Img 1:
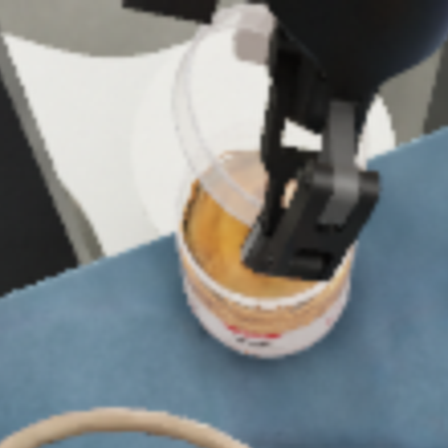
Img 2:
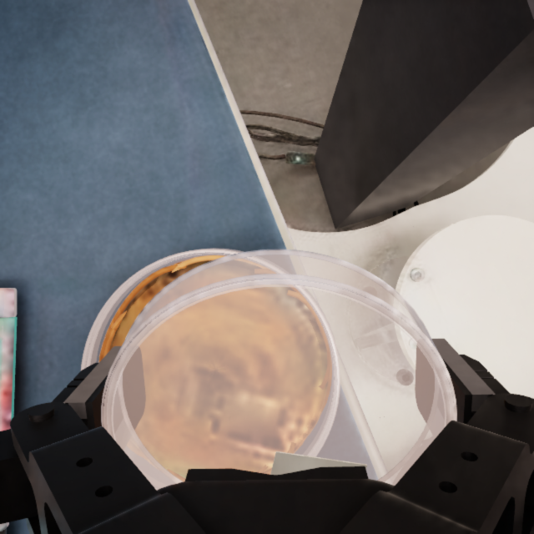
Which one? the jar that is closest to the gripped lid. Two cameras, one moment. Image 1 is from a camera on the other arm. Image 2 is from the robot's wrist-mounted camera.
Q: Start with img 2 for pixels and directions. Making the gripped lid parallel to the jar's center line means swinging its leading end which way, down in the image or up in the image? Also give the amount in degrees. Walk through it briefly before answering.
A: Leading end at (277, 396)
10 mm back along its center line: (277, 423)
If it were straight, that would be at (278, 405)
The difference has a component of 18.9 px down in the image
At about 4.22 px/mm, that's 18.9 / 4.22 = 4.5 mm
Its tail end leans asin(4.5 / 10) = 27° that way, so its leading end points up in the image
Answer: down, 27 degrees
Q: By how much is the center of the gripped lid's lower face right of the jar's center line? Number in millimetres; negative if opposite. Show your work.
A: Leading end at (277, 396), jar at (209, 379)
Gap along the axis ≈ 22.2 mm
Pushed straight on, it lands at (276, 381)
Its miss has a component of 67.3 px right
Scale that way ≈ 3.27 px/mm
Offset = 67.3 / 3.27 = 20.6 mm
Answer: 20.6
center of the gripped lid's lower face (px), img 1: (266, 133)
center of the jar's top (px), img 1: (266, 211)
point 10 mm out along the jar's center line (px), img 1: (266, 198)
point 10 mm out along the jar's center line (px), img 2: (205, 385)
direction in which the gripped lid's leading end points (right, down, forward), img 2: [0.02, -0.40, 0.92]
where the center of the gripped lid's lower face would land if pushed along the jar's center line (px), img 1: (266, 164)
